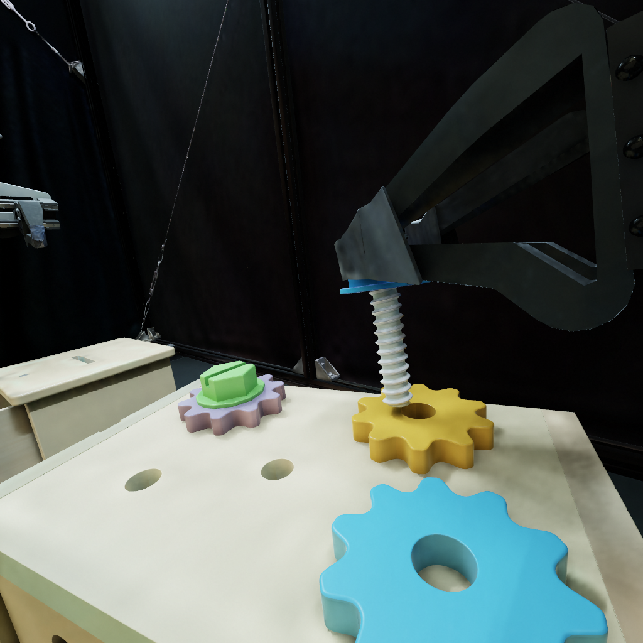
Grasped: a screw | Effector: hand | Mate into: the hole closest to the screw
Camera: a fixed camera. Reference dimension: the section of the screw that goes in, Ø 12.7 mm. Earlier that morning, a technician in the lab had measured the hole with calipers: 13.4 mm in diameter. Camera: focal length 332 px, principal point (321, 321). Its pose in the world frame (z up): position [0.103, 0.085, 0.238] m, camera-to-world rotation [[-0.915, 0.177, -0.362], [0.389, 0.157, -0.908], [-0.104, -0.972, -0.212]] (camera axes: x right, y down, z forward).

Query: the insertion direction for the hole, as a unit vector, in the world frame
[0.00, 0.00, -1.00]
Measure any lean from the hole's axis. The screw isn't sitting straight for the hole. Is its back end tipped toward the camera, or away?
Away
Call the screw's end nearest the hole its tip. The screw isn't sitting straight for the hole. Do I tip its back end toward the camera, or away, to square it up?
Toward
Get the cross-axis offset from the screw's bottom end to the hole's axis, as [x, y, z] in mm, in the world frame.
[-7.6, 3.7, 0.0]
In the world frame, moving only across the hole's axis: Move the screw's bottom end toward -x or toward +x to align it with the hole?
-x
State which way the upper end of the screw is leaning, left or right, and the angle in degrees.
Left, 4 degrees
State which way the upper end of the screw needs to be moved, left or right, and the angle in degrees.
Right, 4 degrees
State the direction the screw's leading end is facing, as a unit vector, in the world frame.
[0.02, 0.13, -0.99]
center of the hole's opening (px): (418, 410)
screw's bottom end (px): (396, 403)
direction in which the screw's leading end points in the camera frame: [0.14, 0.99, 0.09]
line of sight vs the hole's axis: 62°
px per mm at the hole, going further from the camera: 1.2
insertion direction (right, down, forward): [0.10, 0.97, 0.21]
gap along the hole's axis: 3.7 mm
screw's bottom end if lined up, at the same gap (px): (417, 401)
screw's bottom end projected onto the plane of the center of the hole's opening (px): (397, 411)
